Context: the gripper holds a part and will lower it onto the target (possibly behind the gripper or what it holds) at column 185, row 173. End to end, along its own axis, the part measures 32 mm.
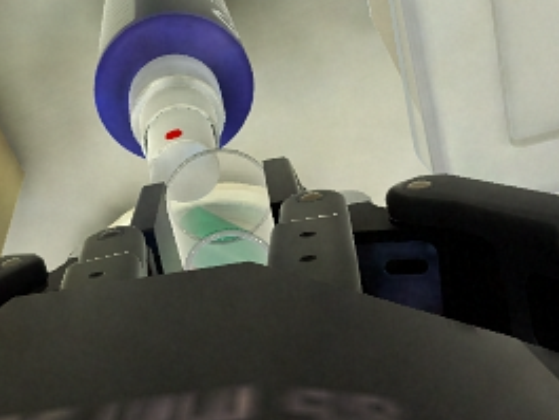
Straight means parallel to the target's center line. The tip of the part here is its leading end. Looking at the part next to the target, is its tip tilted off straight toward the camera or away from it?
Its tip is tilted off away from the camera.
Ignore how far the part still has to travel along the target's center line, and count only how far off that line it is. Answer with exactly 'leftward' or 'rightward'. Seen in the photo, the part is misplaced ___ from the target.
rightward
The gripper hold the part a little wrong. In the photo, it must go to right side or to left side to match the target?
Left side
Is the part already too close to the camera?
No
